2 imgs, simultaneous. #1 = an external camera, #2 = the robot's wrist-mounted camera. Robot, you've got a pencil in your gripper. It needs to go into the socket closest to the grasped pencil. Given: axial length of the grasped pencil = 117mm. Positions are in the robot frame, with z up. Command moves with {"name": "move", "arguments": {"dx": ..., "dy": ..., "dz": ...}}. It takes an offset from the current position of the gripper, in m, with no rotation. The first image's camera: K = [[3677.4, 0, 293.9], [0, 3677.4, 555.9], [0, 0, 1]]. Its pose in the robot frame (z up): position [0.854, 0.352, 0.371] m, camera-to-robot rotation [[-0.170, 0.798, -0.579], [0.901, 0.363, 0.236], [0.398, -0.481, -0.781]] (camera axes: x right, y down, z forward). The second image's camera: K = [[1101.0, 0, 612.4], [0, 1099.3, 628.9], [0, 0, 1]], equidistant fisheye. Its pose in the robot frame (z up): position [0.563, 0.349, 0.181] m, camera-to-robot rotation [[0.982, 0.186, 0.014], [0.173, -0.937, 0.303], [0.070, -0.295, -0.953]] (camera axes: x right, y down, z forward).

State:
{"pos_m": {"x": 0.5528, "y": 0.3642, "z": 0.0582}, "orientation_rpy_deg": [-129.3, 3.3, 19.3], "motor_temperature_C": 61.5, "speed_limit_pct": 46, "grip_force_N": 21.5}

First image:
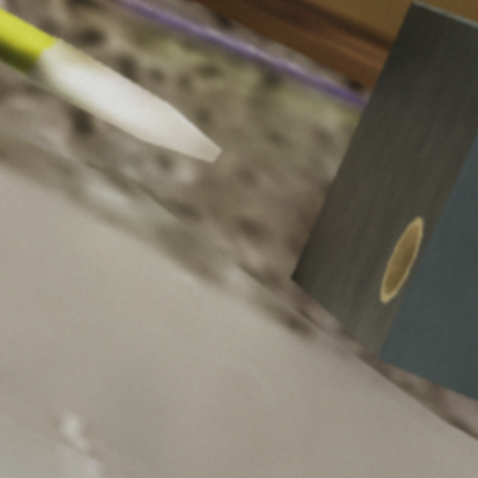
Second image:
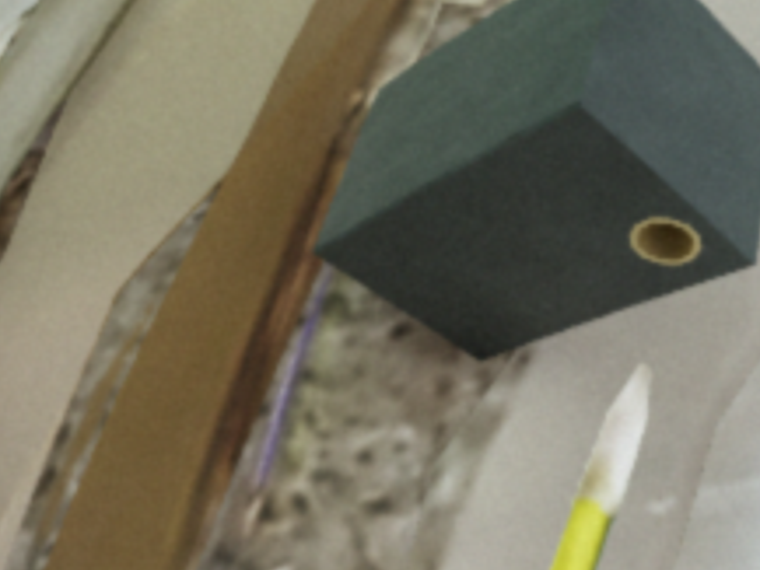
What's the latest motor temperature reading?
61.5 C
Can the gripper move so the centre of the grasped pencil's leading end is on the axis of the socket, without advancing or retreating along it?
{"name": "move", "arguments": {"dx": -0.0006, "dy": 0.0000, "dz": -0.0048}}
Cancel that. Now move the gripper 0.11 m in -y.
{"name": "move", "arguments": {"dx": 0.0000, "dy": -0.1100, "dz": 0.0000}}
